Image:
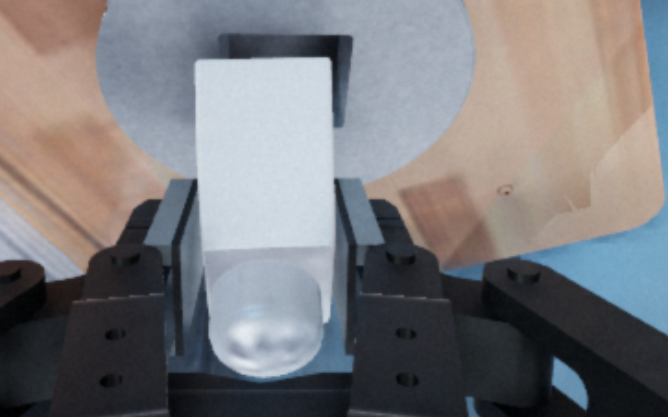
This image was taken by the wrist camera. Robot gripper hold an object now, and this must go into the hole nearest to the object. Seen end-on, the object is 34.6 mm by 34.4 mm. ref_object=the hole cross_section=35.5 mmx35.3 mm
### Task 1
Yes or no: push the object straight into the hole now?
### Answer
No. Tilt the object's tail end 5° further from the camera, pivoting on its leading end. Shift the object 5 mm to the right. Then slide it straight in.
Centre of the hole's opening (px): [284, 84]
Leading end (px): [265, 109]
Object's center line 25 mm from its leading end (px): [264, 176]
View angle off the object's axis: 40°
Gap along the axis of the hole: 10 mm
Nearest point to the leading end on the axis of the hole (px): [285, 108]
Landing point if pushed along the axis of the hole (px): [265, 84]
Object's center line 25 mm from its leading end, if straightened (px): [263, 182]
